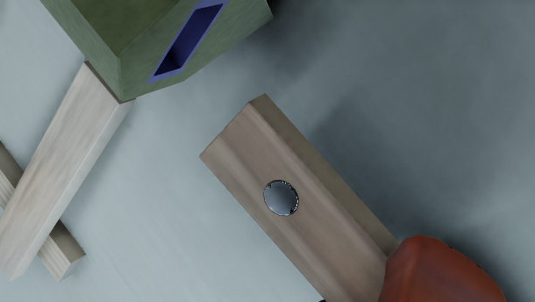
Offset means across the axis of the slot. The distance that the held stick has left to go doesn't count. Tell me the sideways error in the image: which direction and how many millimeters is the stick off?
Left, 4 mm
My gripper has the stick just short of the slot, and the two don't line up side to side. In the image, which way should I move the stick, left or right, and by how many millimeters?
Right, 4 mm
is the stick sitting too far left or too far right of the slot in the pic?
too far left
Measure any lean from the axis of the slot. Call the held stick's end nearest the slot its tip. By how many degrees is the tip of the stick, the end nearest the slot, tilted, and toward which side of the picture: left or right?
2° to the left
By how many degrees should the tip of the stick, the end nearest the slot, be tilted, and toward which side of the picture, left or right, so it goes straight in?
2° to the right
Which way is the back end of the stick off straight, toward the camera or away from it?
Away from the camera, by 6°.
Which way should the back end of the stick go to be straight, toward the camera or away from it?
Toward the camera, by 6°.
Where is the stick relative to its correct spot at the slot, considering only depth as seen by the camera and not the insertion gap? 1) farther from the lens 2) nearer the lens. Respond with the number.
1
